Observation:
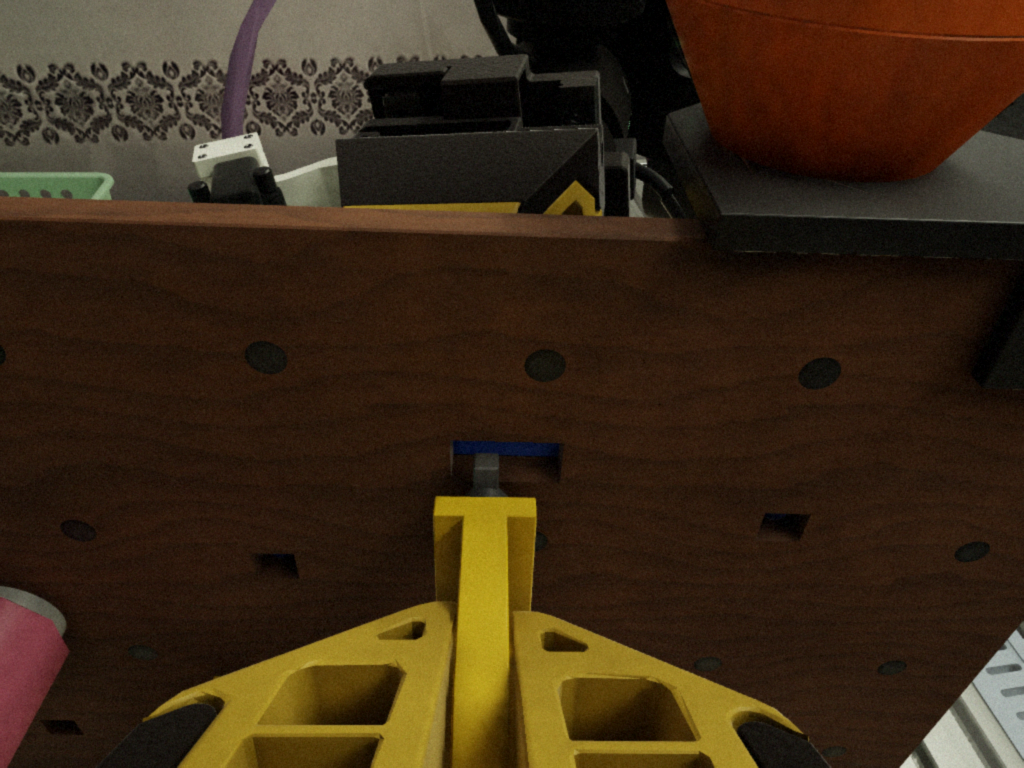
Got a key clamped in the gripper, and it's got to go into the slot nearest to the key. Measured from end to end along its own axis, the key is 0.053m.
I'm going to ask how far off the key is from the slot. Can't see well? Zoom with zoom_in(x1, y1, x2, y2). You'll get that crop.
zoom_in(210, 298, 680, 768)
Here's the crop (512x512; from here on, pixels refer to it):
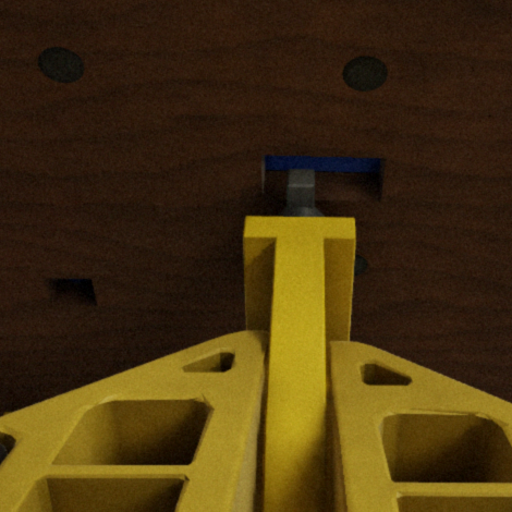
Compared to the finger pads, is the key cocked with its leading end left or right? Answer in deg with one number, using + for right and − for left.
-1
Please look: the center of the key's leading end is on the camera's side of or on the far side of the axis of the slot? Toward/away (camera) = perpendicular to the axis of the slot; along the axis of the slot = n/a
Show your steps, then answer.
Leading end at [300, 209], slot at [322, 178]
Gap along the axis ≈ 1.5 mm
Pushed straight in, it lands at [300, 202]
Its miss has a component of 24.3 px away from the camera
Scale that way ≈ 4.61 px/mm
Offset = 24.3 / 4.61 = 5.3 mm
Answer: far side
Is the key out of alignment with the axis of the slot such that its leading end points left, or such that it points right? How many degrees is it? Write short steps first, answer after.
Leading end at [300, 209]
30 mm back along its center line: [296, 376]
If it were straight, that would be at [293, 393]
The difference has a component of 3.4 px right
At about 8.27 px/mm, that's 3.4 / 8.27 = 0.4 mm
Its tail end leans asin(0.4 / 30) = 1° that way, so its leading end points left
Answer: 1° left
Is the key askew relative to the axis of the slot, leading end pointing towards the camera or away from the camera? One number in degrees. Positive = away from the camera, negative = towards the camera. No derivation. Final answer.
7
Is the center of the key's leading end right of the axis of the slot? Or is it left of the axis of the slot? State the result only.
left
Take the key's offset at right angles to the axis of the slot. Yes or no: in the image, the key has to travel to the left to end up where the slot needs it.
No
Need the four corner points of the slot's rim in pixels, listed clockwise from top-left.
[262, 155], [385, 158], [380, 200], [263, 197]
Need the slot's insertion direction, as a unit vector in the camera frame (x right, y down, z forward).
[0.00, -0.64, 0.77]
